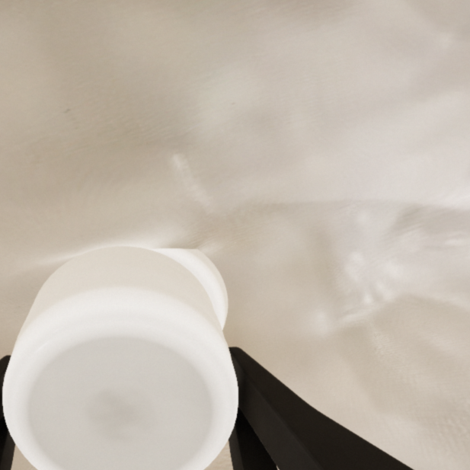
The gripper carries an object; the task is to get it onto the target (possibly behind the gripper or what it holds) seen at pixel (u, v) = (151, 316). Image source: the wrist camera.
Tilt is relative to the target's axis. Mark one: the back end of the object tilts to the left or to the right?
right

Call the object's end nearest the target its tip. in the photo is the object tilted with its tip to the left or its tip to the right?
left

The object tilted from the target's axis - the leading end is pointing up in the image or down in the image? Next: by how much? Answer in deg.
Up, 6°

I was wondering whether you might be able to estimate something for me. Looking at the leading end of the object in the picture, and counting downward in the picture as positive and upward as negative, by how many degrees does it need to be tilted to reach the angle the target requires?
+6°

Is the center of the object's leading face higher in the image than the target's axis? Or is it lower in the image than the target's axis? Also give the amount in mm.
Higher, 11 mm

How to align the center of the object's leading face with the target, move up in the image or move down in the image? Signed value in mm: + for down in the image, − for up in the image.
11

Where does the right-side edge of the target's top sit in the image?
(218, 324)

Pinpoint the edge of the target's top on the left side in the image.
(90, 309)

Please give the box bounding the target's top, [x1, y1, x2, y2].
[91, 252, 219, 375]

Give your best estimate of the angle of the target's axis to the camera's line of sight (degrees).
26°

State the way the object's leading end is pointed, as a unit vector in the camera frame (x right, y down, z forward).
[0.00, -0.37, 0.93]

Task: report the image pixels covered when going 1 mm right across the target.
2.6

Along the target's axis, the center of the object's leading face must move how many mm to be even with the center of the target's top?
40 mm
